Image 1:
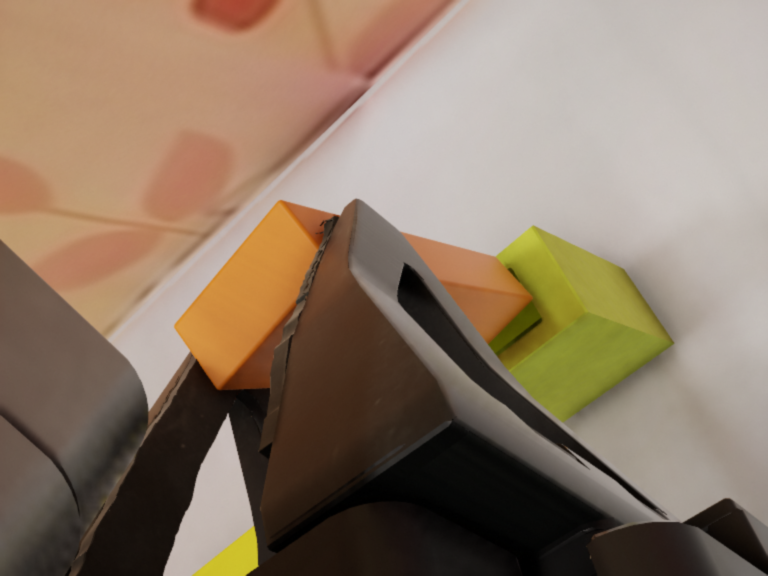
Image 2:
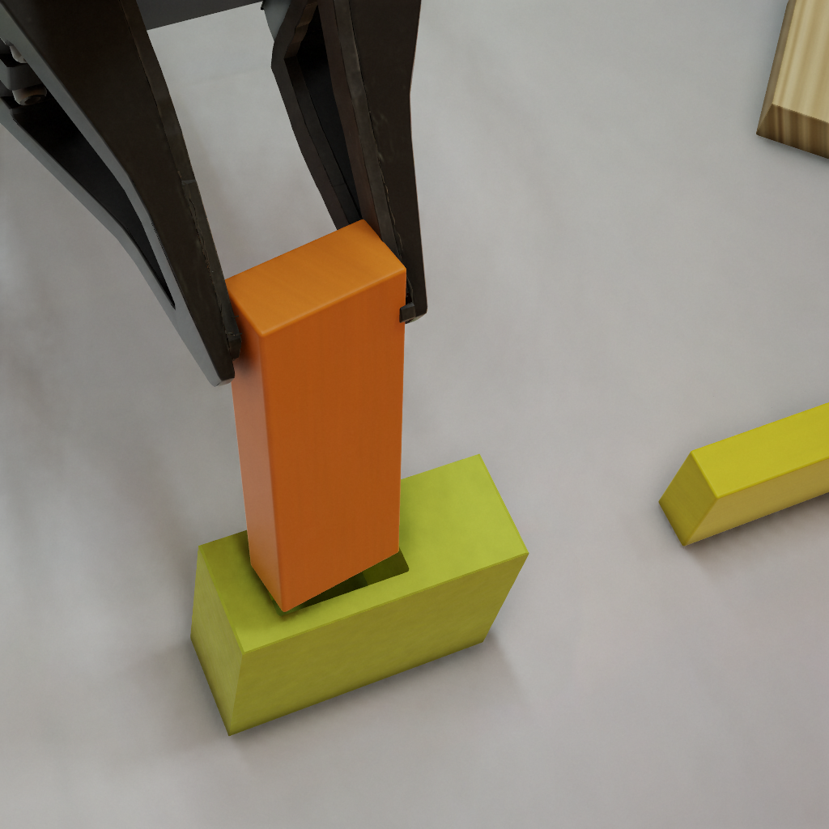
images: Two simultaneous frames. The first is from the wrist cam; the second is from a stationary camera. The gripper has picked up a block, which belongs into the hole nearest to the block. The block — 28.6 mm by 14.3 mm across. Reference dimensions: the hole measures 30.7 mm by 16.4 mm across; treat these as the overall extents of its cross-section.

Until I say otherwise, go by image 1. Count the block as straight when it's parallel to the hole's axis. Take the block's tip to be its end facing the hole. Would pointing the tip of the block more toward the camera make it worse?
No
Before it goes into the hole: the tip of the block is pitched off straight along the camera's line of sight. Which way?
Away from the lens
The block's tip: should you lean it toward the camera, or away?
toward
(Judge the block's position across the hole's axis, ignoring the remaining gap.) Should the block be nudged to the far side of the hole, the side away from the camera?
Yes
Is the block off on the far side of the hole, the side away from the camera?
No
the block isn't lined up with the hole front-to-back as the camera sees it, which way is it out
forward, toward the camera
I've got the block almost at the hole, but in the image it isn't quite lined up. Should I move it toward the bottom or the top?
bottom
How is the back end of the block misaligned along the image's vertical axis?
Tilted down
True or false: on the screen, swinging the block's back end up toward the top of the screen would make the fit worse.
False
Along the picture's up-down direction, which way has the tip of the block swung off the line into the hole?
Upward
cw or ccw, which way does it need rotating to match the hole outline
cw
